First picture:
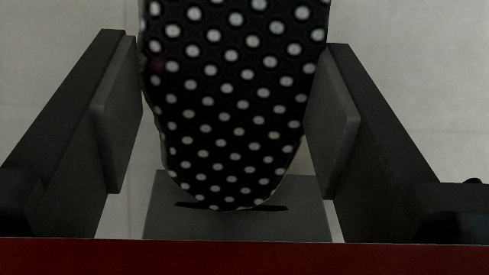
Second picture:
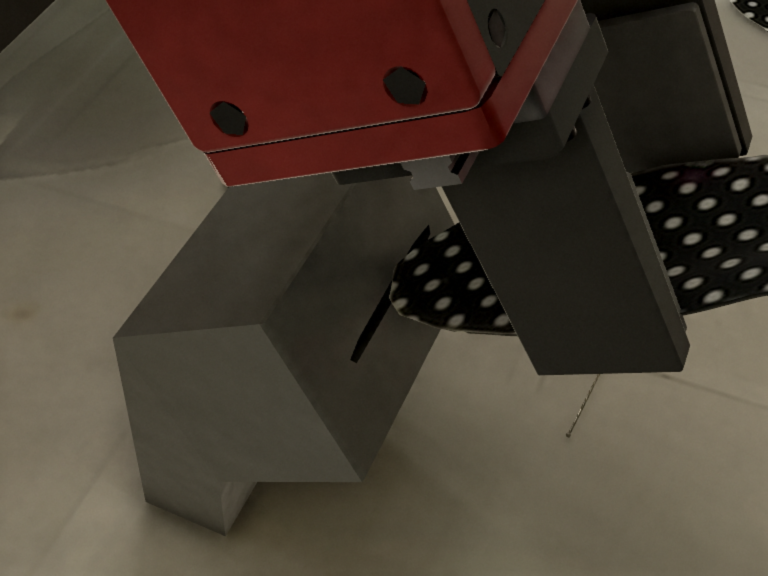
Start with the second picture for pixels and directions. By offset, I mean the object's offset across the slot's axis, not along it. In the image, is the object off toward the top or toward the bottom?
Top
